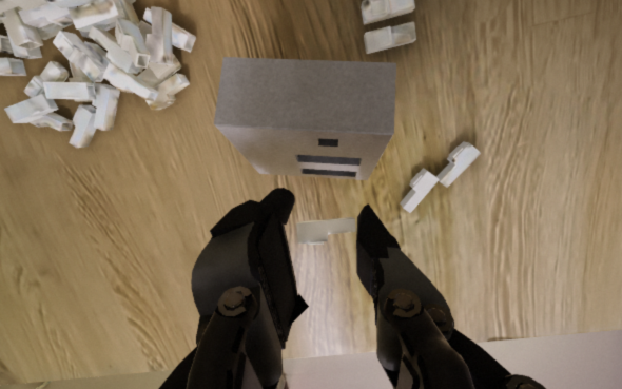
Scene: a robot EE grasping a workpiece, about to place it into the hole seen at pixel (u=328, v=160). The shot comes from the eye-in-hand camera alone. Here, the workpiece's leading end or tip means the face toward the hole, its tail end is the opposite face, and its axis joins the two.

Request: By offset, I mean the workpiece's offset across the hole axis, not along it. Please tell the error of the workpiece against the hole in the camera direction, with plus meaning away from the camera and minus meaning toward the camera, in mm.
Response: +15.3 mm

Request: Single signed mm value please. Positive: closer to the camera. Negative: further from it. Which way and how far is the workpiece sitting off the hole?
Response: -15.3

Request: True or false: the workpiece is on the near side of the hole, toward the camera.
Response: False

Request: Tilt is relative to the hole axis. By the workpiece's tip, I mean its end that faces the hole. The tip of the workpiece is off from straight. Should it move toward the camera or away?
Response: away

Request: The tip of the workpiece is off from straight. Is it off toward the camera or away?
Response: toward

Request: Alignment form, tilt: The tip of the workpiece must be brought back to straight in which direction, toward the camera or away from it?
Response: The tip must be brought back 9° away from the camera.

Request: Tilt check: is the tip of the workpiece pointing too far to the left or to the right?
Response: left
